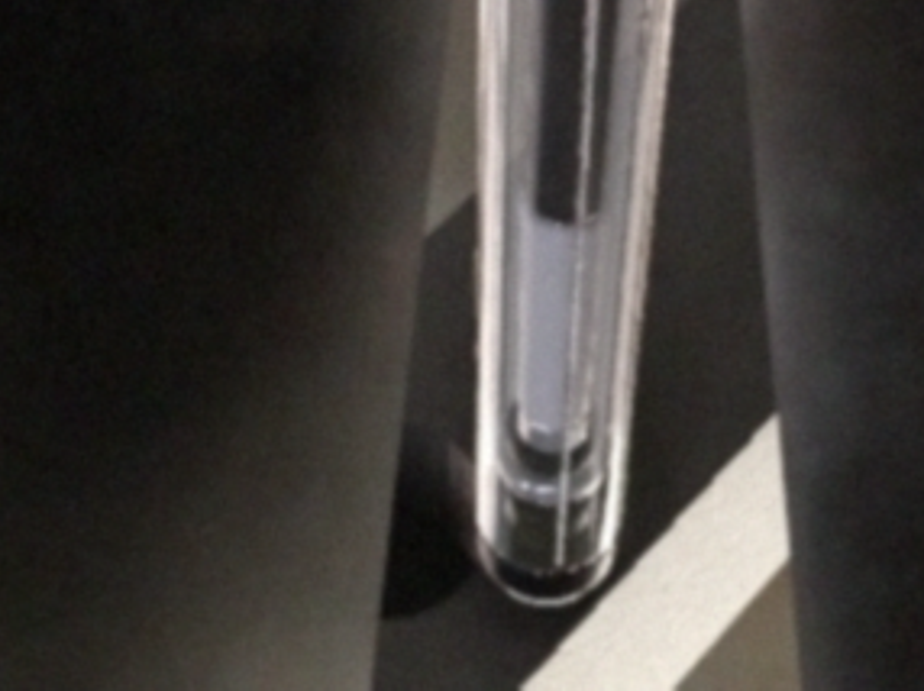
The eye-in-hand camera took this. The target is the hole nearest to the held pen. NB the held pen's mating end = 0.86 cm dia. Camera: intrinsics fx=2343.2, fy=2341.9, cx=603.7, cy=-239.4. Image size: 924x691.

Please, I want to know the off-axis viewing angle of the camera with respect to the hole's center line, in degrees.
23
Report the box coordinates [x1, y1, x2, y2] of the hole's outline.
[283, 422, 487, 618]
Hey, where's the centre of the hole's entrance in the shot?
(385,517)
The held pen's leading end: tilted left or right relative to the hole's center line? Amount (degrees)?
1 deg right
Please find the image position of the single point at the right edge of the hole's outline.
(488,519)
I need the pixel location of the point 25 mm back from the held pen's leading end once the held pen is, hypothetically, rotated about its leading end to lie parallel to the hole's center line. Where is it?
(565,355)
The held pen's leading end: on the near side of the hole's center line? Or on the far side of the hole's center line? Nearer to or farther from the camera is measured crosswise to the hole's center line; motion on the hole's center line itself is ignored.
Near side
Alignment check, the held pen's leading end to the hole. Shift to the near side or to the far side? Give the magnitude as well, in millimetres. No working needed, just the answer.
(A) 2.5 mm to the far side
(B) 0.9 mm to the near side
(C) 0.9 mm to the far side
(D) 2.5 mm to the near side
A
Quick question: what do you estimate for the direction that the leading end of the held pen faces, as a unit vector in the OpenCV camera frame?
[-0.04, 0.72, 0.69]
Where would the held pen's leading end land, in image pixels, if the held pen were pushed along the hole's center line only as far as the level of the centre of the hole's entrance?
(545,560)
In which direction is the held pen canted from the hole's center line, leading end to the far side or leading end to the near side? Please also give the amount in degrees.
5 deg to the near side
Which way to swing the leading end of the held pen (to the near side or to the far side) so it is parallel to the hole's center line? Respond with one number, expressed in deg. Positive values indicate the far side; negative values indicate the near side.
5
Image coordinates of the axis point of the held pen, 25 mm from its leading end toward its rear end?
(559,317)
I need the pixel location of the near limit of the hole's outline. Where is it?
(380,619)
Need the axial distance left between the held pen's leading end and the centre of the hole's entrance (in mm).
1.8
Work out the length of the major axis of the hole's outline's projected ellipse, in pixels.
207
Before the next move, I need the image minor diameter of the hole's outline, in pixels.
195
